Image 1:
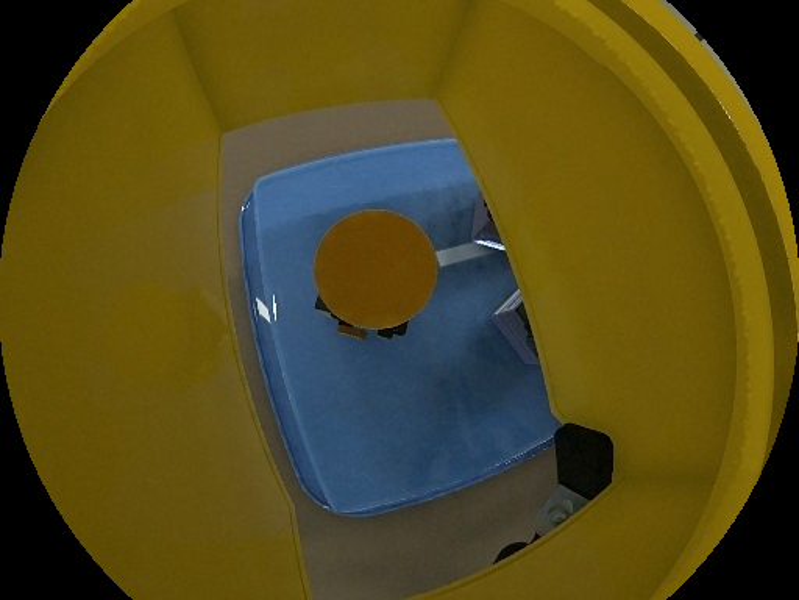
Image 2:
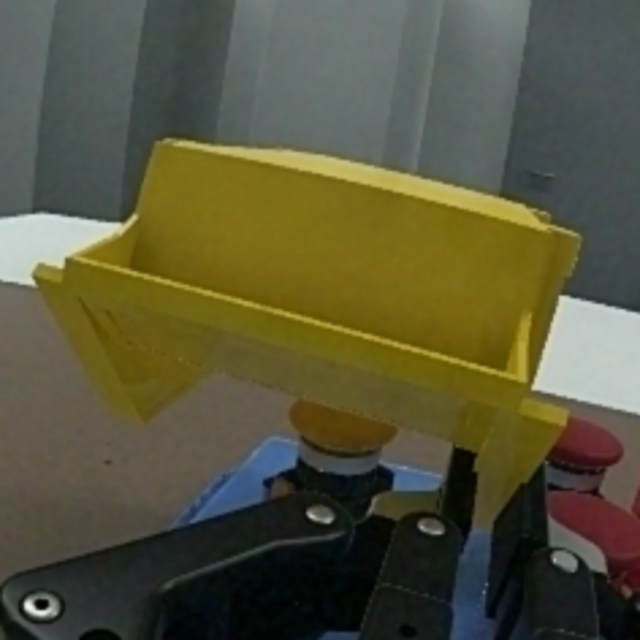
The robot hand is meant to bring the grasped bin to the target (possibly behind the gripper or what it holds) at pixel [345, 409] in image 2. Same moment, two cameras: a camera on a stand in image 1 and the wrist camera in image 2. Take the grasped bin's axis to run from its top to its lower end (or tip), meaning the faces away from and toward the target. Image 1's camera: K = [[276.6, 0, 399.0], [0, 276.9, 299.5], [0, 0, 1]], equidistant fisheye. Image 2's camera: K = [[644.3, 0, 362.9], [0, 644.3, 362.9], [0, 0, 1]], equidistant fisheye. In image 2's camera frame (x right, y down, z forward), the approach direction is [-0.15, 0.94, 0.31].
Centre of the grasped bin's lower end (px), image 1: (367, 239)
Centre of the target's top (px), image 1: (375, 262)
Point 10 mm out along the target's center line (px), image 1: (376, 251)
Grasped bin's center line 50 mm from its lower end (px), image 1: (392, 99)
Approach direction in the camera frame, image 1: [-0.10, 0.17, 0.98]
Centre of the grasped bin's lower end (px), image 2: (348, 389)
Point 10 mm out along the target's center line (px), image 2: (349, 383)
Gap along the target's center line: 5.5 mm
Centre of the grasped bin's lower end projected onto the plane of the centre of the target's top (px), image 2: (345, 403)
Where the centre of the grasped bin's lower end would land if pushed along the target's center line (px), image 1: (367, 245)

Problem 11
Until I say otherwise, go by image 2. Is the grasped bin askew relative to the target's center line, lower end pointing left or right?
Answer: Left

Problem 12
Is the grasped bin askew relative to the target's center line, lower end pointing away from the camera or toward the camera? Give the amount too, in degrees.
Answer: Away, 1°

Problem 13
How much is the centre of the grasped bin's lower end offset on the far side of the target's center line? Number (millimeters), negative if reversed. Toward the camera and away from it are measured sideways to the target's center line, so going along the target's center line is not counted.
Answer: +6.1

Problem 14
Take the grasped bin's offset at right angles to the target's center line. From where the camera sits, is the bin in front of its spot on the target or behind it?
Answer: behind

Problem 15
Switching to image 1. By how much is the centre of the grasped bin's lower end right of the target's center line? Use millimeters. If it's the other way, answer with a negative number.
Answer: -2.7

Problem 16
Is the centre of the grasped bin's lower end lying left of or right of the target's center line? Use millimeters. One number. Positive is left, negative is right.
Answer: +2.7
